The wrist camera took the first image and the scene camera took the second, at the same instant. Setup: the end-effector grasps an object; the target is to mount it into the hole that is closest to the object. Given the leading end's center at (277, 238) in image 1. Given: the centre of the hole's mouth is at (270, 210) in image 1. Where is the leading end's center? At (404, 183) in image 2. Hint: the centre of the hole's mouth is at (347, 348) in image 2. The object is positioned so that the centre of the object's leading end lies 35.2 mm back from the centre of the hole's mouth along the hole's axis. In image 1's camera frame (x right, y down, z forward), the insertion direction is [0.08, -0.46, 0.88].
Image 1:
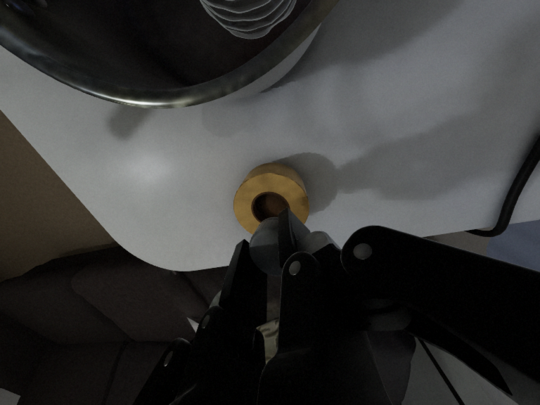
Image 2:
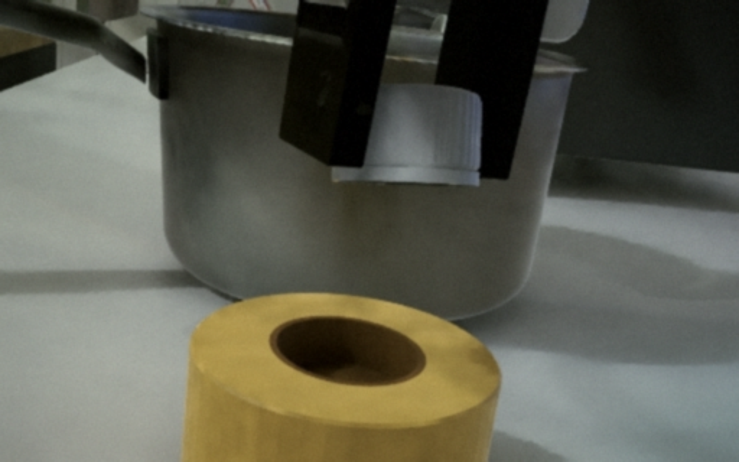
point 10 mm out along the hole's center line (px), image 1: (269, 216)
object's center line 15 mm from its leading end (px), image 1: (273, 251)
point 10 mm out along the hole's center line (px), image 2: (353, 301)
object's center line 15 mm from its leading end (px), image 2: (407, 103)
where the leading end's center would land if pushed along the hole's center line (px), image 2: (380, 354)
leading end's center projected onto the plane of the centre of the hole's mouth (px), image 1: (279, 210)
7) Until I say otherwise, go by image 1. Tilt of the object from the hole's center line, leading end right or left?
right
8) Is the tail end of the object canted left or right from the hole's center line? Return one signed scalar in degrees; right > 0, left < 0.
-8.3
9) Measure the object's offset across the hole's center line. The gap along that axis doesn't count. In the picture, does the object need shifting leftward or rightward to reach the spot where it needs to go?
It needs shifting leftward.
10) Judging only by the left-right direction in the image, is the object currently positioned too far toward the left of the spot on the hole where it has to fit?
No
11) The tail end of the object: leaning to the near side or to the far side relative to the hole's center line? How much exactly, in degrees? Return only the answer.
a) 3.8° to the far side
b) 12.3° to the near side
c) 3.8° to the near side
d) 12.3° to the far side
b
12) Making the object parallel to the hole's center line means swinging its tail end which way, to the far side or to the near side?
far side
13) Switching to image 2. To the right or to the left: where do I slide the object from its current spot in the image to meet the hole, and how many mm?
To the left, 6.7 mm
